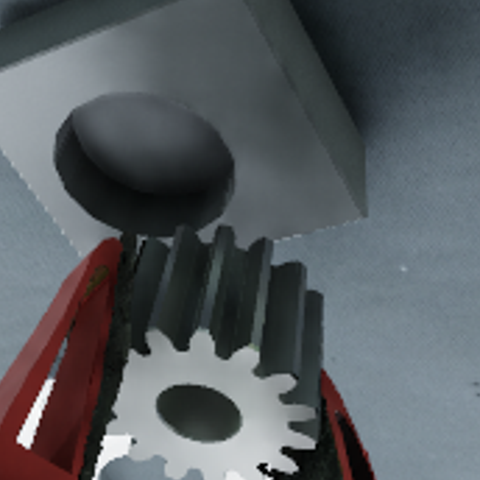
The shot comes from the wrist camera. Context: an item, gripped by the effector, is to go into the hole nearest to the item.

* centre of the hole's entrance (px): (143, 169)
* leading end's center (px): (220, 301)
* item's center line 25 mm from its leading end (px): (198, 412)
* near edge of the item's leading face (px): (243, 227)
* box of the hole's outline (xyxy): [54, 92, 235, 238]
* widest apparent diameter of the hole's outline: 187 px
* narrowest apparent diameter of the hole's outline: 139 px
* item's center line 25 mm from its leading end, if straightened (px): (200, 415)
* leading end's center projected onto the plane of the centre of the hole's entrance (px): (236, 207)
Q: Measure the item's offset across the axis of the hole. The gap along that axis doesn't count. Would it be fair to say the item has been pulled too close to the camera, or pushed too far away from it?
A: pushed
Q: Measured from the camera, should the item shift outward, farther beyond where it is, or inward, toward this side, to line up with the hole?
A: Inward
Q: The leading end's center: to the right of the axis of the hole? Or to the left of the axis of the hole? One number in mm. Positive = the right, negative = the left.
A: 23
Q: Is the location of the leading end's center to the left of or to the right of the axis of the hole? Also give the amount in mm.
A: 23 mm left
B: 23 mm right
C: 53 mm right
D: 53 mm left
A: B
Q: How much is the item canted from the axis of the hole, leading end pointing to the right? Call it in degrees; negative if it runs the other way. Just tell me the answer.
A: 1
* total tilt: 2 deg
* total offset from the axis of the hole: 24 mm
